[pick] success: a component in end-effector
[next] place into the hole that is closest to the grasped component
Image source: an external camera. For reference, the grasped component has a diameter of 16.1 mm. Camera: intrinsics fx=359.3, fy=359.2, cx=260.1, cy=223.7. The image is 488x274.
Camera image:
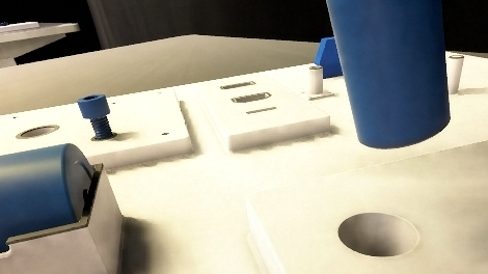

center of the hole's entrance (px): (377, 232)
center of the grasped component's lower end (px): (402, 129)
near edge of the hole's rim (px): (374, 255)
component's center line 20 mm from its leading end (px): (383, 12)
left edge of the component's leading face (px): (358, 137)
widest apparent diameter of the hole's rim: 80 px
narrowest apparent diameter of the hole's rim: 44 px
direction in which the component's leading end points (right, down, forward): [0.35, 0.78, 0.52]
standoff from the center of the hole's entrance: 23.1 mm
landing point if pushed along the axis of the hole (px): (390, 230)
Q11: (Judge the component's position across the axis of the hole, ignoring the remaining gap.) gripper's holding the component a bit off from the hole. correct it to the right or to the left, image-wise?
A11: to the left
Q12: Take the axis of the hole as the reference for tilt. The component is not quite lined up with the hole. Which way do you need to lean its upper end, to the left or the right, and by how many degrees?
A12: To the right, 14°
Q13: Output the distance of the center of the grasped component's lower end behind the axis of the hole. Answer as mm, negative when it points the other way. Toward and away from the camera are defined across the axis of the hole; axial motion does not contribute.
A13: 1.2
